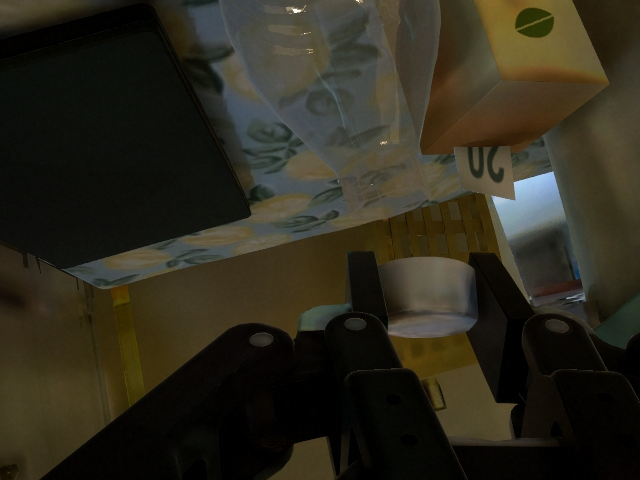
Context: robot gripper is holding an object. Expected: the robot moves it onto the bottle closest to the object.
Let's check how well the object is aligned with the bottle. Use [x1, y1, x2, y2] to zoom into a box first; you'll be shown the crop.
[250, 130, 490, 370]
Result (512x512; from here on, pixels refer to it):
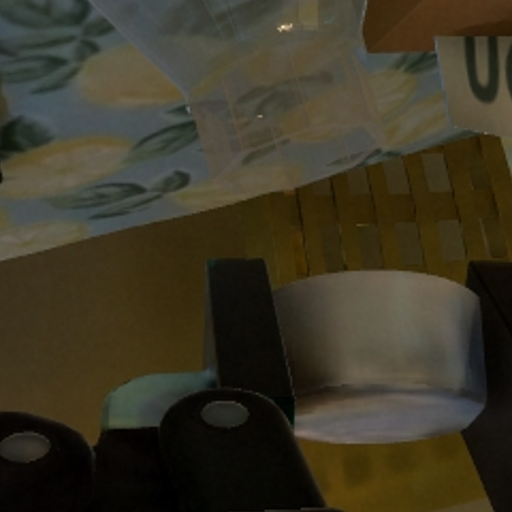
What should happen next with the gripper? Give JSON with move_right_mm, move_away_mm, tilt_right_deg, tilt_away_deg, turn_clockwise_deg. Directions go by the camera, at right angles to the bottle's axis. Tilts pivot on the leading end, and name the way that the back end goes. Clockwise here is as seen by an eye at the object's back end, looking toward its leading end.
{"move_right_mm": -2.5, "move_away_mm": -0.5, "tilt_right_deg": 13, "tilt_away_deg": 8, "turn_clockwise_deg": 0}
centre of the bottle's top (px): [299, 160]
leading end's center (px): [365, 307]
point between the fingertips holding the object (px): [359, 329]
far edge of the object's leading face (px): [371, 341]
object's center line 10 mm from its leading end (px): [369, 385]
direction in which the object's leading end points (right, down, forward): [0.01, -0.93, 0.38]
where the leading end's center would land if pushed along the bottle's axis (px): [319, 155]
